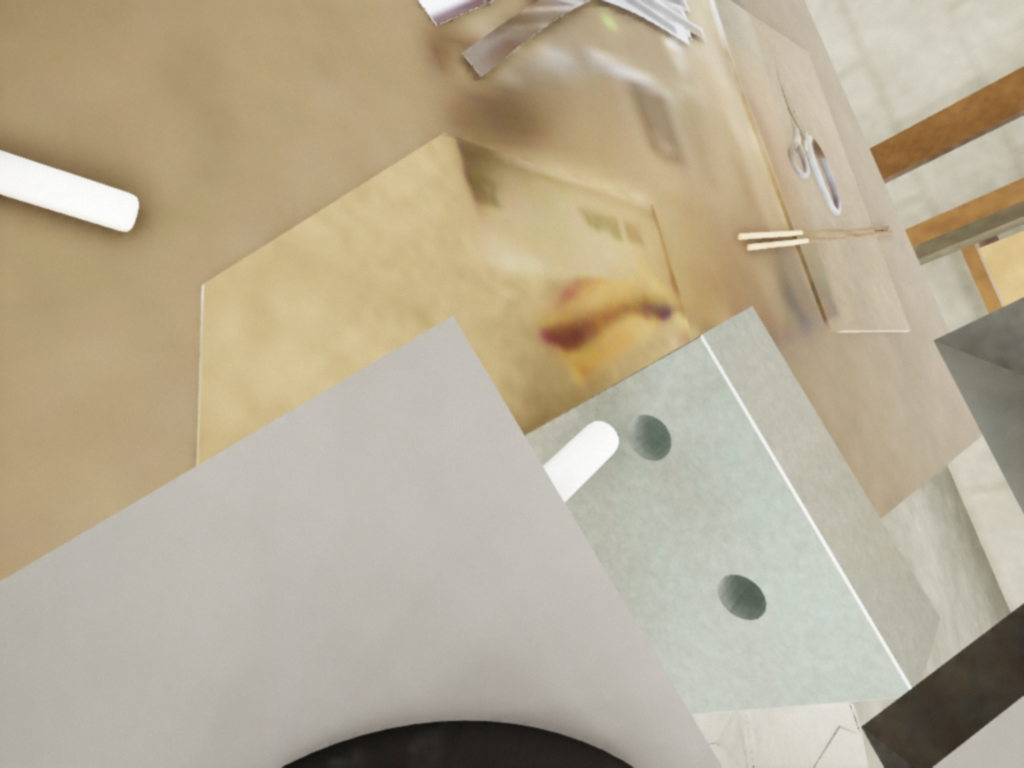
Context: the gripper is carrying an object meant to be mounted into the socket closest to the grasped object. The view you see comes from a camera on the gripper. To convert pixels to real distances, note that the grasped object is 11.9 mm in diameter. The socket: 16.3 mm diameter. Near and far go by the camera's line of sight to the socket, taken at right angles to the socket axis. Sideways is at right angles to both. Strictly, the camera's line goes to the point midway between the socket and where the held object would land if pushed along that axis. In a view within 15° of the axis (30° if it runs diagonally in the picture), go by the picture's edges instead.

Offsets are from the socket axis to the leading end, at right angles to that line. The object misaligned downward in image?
No

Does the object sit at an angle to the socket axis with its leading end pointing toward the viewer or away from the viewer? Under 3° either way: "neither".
Toward

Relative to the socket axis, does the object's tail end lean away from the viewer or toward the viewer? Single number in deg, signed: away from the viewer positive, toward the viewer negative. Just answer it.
4

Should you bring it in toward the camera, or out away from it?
In toward the camera
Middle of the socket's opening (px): (648, 437)
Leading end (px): (604, 435)
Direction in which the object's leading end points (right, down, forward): [0.59, -0.42, 0.69]
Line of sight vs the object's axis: 43°
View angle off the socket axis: 36°
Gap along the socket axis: 17 mm
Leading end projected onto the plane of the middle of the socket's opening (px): (630, 418)
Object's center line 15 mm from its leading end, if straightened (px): (578, 452)
